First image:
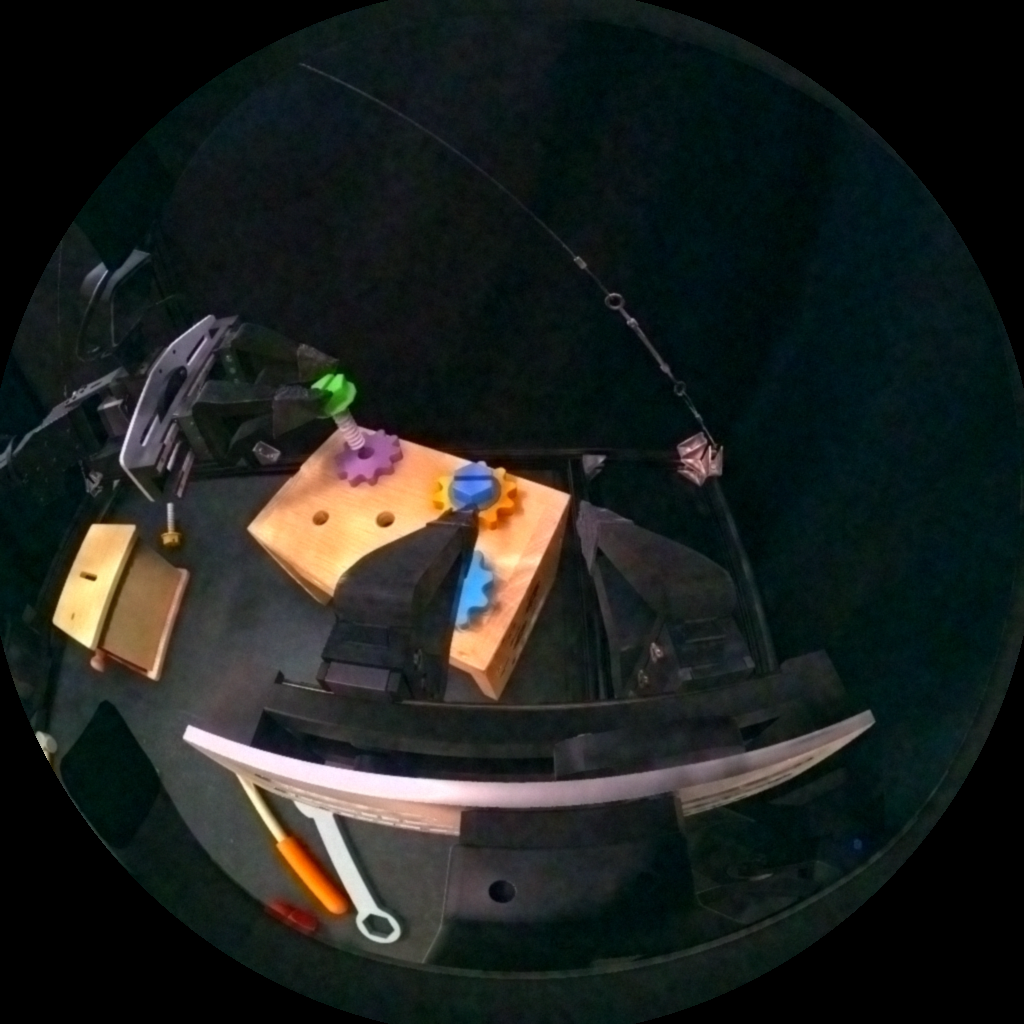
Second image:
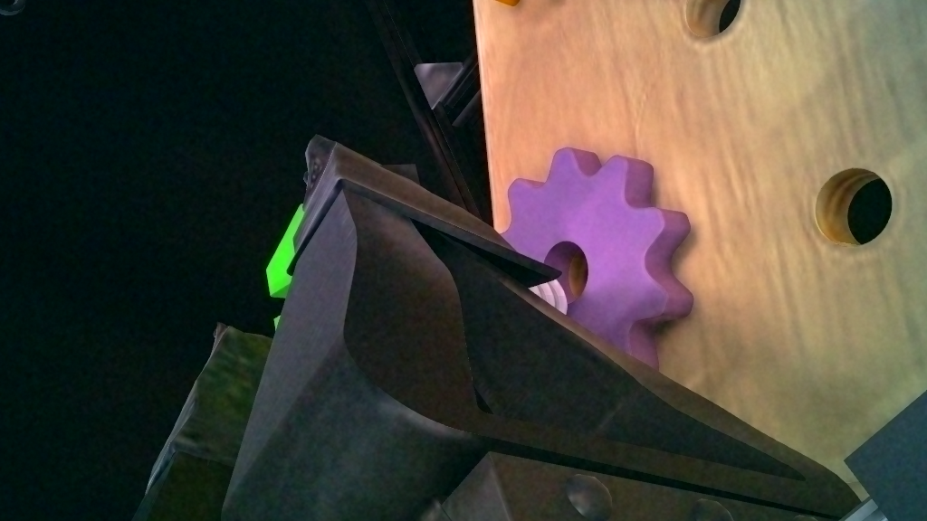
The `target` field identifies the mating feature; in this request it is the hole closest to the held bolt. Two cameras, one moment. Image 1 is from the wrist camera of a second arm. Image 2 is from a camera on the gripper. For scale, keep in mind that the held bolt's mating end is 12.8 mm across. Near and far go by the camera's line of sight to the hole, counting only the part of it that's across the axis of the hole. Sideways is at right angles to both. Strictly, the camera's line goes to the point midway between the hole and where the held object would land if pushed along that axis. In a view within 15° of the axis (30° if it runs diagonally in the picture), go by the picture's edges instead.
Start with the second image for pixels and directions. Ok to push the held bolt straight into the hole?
Not yet. Swing the held bolt's rear end 6.7 degrees farther from the camera, pivoting on its leading end. Move the held bolt 6.5 mm up in the image and 1.6 mm farther from the camera. Then push it straight in.
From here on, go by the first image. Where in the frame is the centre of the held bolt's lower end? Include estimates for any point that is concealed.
[357, 445]
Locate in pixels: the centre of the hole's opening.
[366, 452]
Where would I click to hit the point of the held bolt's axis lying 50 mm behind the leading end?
[330, 396]
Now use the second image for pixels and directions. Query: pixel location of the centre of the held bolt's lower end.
[550, 302]
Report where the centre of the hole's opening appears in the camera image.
[564, 272]
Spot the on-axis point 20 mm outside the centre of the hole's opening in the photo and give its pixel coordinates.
[493, 266]
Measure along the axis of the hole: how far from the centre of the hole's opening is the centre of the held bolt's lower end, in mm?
5.2 mm
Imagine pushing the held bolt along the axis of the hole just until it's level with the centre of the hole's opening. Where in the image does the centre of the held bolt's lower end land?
[567, 303]
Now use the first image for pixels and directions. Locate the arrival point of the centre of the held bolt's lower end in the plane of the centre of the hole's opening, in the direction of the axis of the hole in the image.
[359, 450]
